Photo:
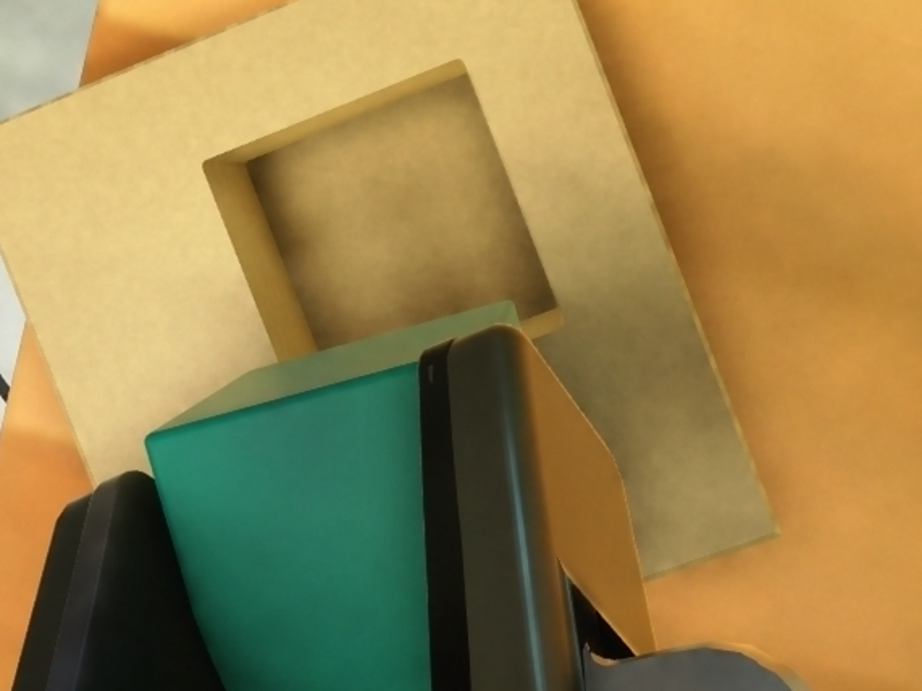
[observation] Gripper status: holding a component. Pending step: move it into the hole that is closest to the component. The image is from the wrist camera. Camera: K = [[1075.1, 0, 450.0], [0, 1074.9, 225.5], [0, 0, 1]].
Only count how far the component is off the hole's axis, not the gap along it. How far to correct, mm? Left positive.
5.0 mm

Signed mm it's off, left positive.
-5.0 mm

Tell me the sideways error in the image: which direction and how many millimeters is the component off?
Right, 5.0 mm

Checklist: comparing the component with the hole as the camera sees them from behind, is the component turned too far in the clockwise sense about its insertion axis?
Yes

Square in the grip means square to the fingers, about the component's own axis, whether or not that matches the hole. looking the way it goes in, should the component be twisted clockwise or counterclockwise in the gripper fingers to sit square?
counterclockwise

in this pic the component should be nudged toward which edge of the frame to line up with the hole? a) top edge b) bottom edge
a

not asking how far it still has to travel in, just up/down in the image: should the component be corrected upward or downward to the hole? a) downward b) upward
b
